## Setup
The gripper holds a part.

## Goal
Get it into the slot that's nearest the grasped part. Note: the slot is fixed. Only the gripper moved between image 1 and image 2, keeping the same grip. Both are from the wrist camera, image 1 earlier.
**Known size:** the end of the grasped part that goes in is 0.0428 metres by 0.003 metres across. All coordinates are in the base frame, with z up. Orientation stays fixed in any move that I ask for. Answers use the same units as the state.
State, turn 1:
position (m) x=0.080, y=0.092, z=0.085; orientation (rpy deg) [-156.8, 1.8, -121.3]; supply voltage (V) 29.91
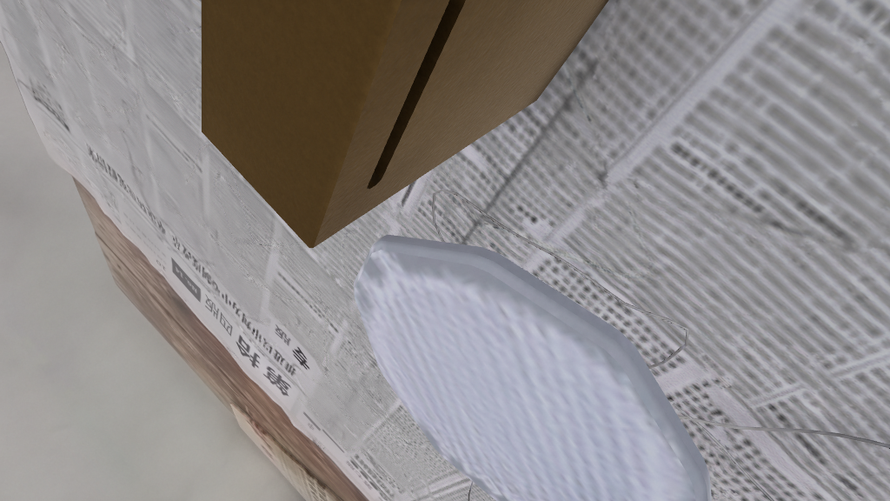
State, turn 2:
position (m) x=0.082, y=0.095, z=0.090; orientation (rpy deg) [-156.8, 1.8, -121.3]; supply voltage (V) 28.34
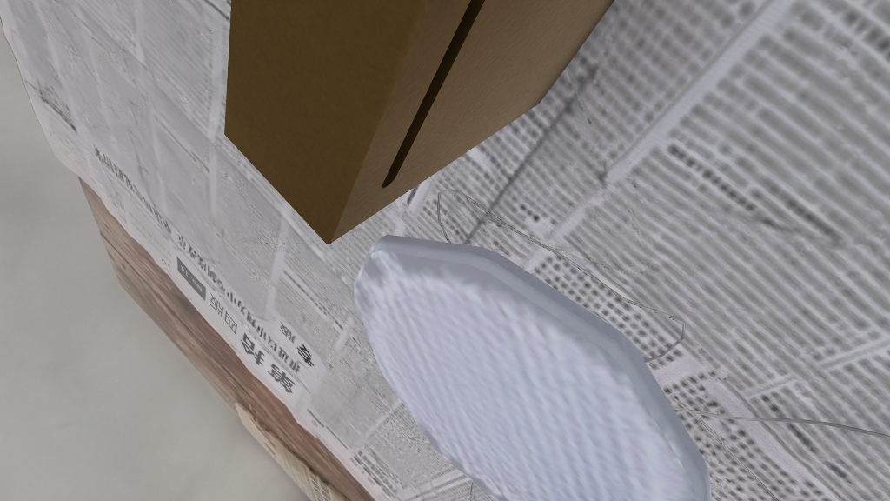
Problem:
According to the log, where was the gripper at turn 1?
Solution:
x=0.080, y=0.092, z=0.085
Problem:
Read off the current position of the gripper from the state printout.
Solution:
x=0.082, y=0.095, z=0.090
